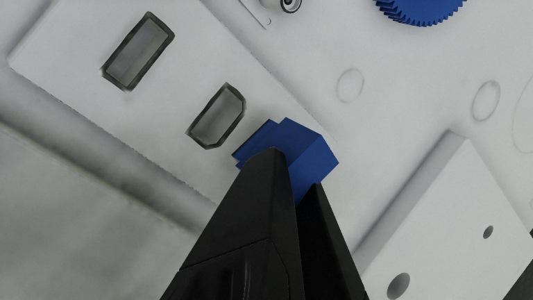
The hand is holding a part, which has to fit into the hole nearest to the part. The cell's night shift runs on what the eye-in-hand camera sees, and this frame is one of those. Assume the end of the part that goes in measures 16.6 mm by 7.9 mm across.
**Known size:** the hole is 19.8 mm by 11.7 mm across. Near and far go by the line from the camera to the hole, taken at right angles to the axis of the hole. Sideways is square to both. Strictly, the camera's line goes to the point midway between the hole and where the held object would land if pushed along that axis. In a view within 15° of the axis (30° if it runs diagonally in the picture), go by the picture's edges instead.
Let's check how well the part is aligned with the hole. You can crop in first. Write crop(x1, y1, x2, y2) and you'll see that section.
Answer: crop(140, 10, 340, 210)
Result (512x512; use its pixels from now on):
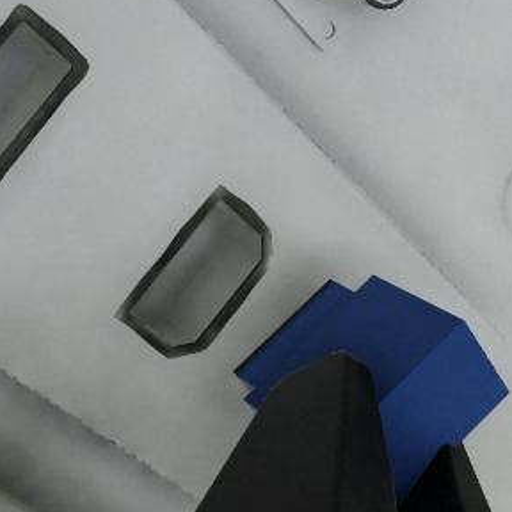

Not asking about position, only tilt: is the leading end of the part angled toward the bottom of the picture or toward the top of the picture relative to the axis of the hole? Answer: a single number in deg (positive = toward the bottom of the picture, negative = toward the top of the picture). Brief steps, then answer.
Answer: Leading end at [298, 346]
20 mm back along its center line: [388, 404]
If it were straight, that would be at [387, 409]
The difference has a component of 4.1 px toward the top of the picture
At about 9.1 px/mm, that's 4.1 / 9.1 = 0.5 mm
Its rear end leans asin(0.5 / 20) = 1° that way, so its leading end points toward the bottom of the picture
Answer: 1

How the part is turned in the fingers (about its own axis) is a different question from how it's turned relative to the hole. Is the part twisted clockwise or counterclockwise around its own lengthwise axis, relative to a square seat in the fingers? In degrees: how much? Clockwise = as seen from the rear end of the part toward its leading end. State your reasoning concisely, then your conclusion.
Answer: Across its leading end, its midline runs from [249, 392] to [345, 300]
Square in the fingers, that would run from [260, 401] to [336, 290]
So it's rolled about 14° clockwise
Answer: 14 deg clockwise

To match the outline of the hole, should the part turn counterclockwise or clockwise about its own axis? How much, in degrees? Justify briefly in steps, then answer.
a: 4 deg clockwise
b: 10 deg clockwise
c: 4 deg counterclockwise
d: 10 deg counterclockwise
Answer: Across its leading end, its midline runs from [249, 392] to [345, 300]
Matched to the hole, that would run from [257, 399] to [339, 292]
So it's rolled about 10° clockwise
Answer: d

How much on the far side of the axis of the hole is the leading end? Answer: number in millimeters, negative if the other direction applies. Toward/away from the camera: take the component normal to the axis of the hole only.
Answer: 2.4

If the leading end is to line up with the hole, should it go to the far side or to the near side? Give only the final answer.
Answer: near side

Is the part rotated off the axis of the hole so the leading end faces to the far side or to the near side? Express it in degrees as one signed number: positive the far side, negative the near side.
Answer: 1

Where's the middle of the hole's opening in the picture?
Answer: [203, 279]

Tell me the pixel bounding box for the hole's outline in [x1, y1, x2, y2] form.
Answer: [130, 200, 264, 347]

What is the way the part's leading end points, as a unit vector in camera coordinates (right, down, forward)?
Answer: [-0.51, -0.33, 0.79]

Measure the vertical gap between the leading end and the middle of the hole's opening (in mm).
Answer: 23.2

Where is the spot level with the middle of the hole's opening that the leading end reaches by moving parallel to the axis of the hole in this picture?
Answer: [215, 287]
